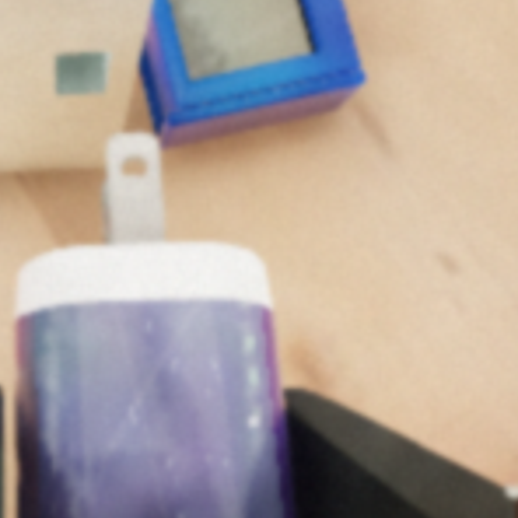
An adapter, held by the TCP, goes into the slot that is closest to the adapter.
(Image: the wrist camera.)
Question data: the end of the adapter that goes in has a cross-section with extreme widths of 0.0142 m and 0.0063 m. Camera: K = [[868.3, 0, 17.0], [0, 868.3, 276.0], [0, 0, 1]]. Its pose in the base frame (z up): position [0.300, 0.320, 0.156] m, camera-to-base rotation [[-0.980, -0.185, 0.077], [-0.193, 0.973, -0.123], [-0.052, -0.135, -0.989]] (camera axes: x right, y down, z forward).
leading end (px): x=127, y=157
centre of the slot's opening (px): x=81, y=74

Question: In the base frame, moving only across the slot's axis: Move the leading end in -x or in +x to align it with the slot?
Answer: +x

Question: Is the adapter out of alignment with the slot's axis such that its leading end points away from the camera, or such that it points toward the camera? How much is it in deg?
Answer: away, 10 deg

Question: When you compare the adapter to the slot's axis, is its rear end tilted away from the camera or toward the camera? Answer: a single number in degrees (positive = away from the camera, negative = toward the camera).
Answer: -10

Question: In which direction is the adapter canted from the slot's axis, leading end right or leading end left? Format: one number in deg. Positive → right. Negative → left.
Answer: 0
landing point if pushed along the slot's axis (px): x=123, y=76

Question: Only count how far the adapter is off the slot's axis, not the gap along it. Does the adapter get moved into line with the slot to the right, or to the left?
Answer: left

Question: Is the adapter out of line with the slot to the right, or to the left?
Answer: right
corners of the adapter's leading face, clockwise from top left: x=106, y=132, x=157, y=131, x=146, y=178, x=101, y=180

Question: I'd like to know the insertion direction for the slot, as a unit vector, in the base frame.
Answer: [0.22, -0.98, 0.00]
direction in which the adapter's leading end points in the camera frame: [-0.01, -0.95, 0.30]

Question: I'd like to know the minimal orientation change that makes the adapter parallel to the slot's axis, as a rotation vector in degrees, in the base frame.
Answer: [-10, -2, 0]

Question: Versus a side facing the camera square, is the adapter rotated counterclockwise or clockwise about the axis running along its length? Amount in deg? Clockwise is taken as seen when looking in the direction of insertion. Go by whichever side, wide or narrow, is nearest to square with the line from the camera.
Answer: clockwise, 6 deg

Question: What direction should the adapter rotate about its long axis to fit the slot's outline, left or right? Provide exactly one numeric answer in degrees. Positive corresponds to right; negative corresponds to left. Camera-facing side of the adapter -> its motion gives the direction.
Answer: -1
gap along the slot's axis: 11 mm
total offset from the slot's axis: 6 mm
